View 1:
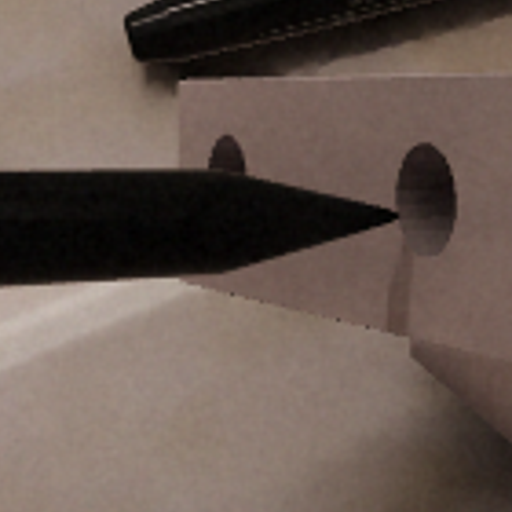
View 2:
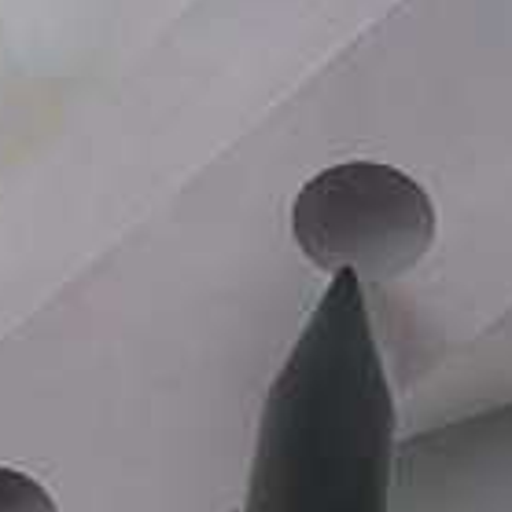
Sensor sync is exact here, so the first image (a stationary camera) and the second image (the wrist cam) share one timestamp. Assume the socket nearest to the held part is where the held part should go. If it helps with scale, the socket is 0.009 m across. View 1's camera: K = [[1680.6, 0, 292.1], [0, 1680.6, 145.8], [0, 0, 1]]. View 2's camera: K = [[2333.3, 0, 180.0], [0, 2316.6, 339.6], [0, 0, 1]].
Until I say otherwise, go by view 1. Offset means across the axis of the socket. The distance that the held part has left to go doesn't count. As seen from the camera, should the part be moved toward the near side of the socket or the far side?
near

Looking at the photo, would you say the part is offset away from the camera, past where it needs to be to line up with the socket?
Yes

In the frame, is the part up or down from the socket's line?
It's down from the line in the frame.
